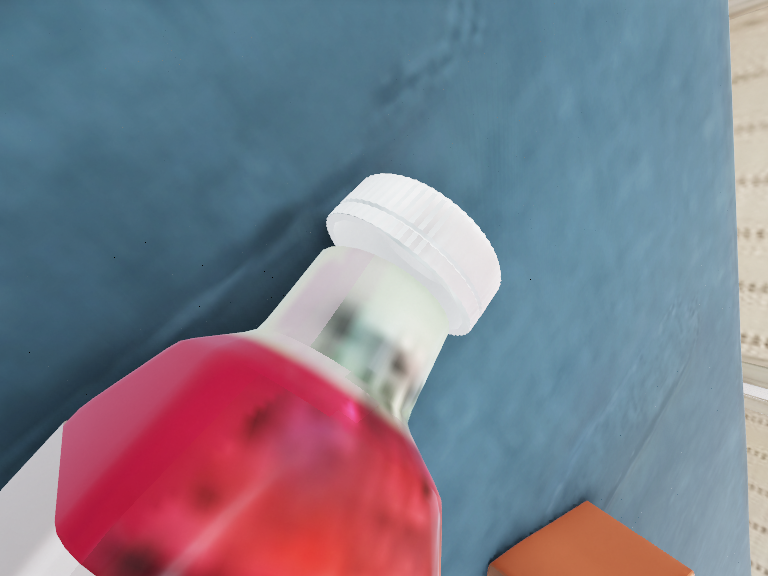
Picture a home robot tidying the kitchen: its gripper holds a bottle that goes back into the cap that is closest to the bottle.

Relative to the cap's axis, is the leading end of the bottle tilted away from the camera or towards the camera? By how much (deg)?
away, 9.5°
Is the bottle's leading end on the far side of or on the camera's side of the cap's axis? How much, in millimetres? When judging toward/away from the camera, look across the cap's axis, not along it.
far side, 2.1 mm
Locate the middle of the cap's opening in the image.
[394, 278]
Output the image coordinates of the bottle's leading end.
[381, 297]
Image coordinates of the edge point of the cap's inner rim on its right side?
[456, 329]
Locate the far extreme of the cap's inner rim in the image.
[382, 293]
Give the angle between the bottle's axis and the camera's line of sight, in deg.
67.4°
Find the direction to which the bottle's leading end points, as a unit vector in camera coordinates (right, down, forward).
[0.49, -0.77, 0.41]
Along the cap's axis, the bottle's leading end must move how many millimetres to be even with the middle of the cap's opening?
4.7 mm
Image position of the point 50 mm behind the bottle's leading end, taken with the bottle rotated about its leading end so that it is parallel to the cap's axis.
[215, 496]
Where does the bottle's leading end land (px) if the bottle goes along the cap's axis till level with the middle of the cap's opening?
[394, 281]
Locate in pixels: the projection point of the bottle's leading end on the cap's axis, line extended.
[381, 294]
